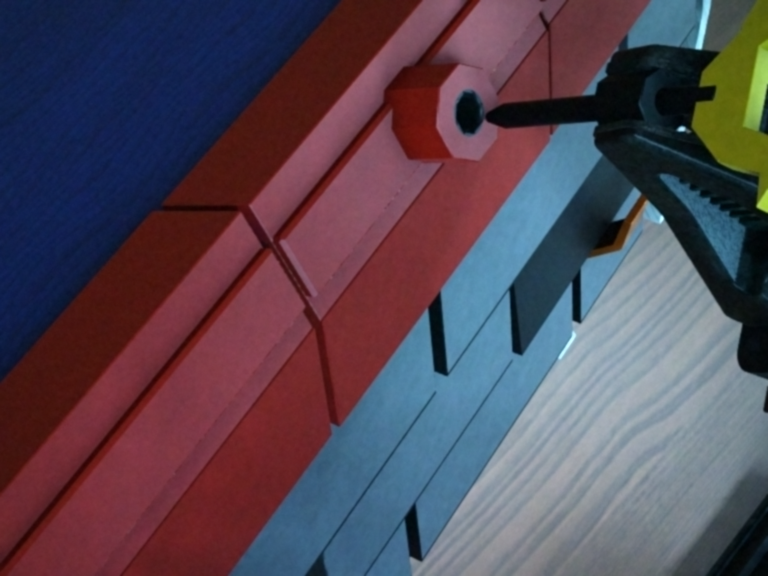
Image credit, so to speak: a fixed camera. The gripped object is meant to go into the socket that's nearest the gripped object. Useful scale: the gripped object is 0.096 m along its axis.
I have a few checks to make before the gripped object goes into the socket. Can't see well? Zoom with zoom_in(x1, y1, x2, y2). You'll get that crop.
zoom_in(400, 30, 600, 230)
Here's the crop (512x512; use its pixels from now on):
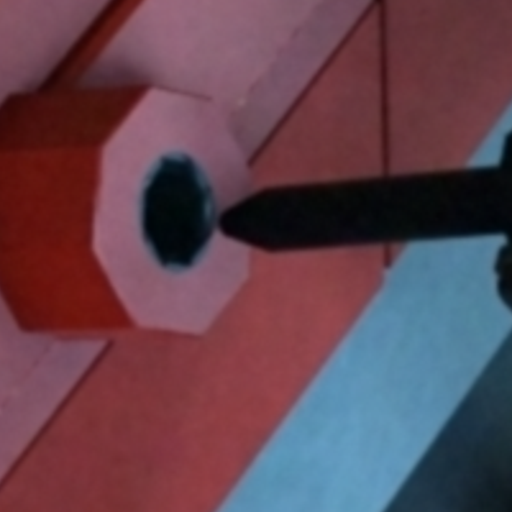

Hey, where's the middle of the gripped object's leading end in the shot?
[226, 223]

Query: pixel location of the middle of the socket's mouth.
[176, 212]

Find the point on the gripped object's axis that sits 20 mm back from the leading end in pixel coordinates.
[383, 210]

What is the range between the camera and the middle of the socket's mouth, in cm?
44.7 cm

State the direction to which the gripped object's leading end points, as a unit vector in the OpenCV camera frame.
[-0.64, -0.01, 0.77]

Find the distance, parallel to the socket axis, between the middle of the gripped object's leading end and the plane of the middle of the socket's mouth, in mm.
2.3 mm

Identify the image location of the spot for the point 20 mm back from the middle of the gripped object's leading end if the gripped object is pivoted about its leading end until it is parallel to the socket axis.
[403, 216]

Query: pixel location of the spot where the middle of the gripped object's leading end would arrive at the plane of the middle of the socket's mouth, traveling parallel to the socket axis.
[207, 224]

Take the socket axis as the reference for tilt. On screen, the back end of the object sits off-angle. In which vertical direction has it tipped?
Up

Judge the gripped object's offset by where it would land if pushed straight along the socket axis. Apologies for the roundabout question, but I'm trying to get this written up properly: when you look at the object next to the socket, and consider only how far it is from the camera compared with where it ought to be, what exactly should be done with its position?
Move it closer to the camera

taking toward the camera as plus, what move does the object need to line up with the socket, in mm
+4.3 mm

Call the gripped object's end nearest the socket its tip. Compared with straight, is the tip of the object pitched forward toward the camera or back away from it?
The tip is pitched back away from the camera.
